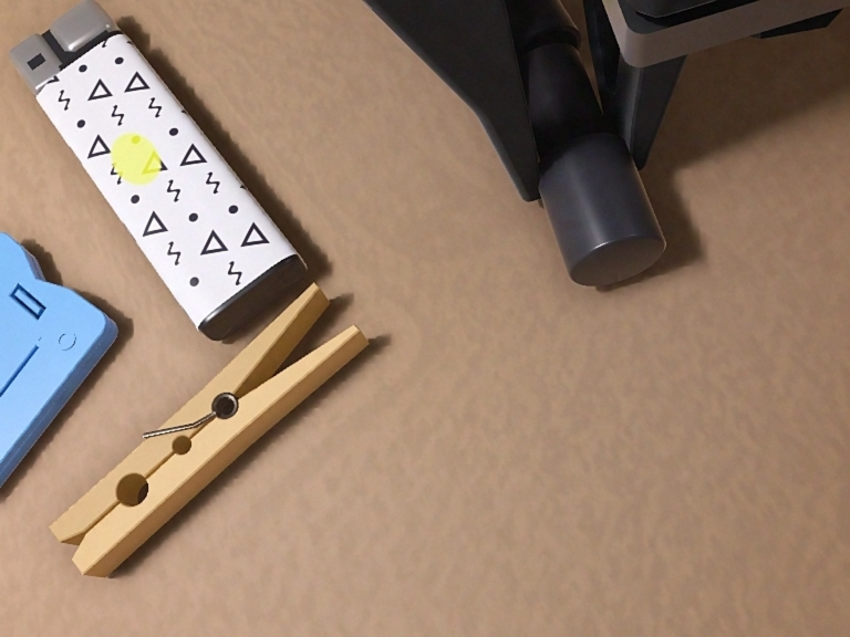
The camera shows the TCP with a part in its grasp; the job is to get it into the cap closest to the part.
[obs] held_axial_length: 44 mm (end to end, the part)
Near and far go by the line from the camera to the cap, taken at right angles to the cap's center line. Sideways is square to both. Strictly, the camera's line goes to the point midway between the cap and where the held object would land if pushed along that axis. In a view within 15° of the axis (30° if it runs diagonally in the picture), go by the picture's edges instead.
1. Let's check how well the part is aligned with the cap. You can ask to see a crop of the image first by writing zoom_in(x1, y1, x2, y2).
zoom_in(410, 0, 770, 360)
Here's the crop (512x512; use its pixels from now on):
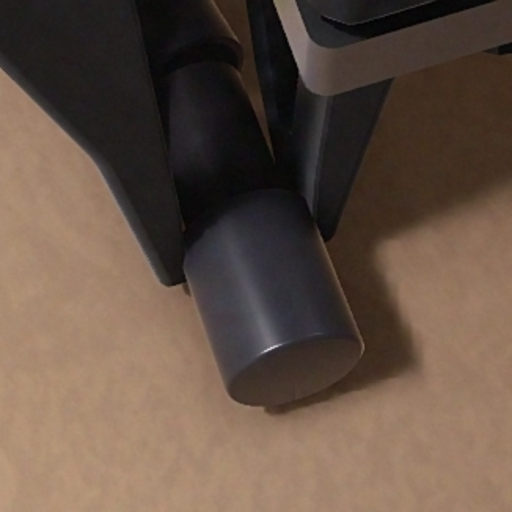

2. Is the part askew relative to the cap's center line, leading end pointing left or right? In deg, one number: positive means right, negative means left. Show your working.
Leading end at (192, 96)
30 mm back along its center line: (261, 281)
If it were straight, that would be at (298, 270)
The difference has a component of 36.9 px left
At about 8.08 px/mm, that's 36.9 / 8.08 = 4.6 mm
Its rear end leans asin(4.6 / 30) = 9° that way, so its leading end points right
=> 9

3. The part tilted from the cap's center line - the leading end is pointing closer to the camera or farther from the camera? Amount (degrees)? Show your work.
If it were straight, the part would be seen about 59° from end-on
It's seen about 55° from end-on
Its rear end leans 59 - 55 = 4° closer to the camera, so its leading end points farther from the camera
=> Farther, 4 degrees

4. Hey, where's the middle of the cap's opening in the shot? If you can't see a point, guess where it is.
(187, 86)

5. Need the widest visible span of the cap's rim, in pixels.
117 px

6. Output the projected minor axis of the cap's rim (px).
60 px

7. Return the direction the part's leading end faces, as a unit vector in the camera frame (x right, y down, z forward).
[-0.24, -0.89, 0.39]

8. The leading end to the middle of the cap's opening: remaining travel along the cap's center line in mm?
2.1 mm

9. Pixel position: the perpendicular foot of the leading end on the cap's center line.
(194, 97)

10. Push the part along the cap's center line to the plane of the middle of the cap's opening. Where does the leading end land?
(186, 84)
